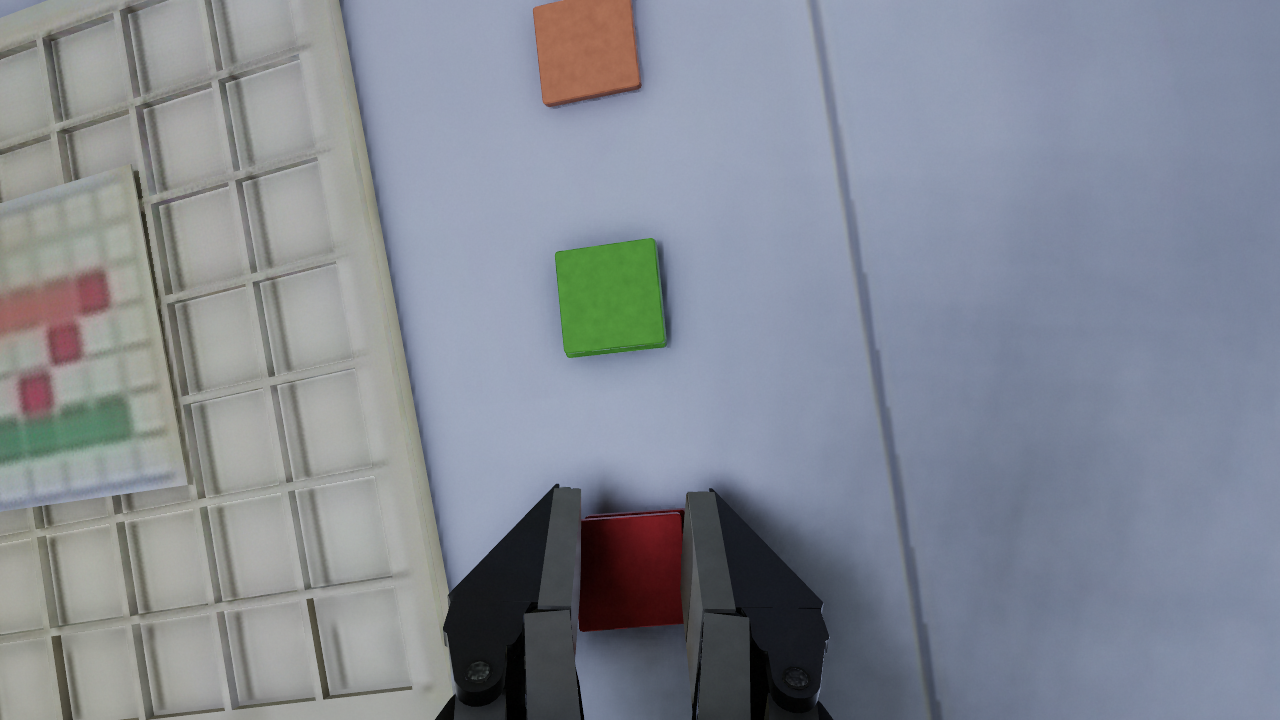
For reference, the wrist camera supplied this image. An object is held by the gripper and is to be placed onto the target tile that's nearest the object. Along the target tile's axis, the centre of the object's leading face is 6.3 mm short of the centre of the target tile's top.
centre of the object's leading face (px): (630, 569)
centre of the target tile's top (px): (638, 565)
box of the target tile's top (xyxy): [583, 509, 696, 620]
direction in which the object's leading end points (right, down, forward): [-0.04, 0.05, 1.00]
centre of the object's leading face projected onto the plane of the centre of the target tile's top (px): (636, 563)
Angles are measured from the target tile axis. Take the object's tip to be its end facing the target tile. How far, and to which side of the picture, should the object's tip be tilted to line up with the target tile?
15° to the right
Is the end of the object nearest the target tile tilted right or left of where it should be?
left
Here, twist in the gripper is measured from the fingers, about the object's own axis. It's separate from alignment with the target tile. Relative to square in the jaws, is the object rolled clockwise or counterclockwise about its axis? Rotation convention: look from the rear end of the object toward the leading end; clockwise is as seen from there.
counterclockwise
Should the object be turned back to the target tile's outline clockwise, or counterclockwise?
counterclockwise
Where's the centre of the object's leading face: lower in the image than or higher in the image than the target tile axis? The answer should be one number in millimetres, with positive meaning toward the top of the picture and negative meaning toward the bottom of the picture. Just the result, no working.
0.5
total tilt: 15°
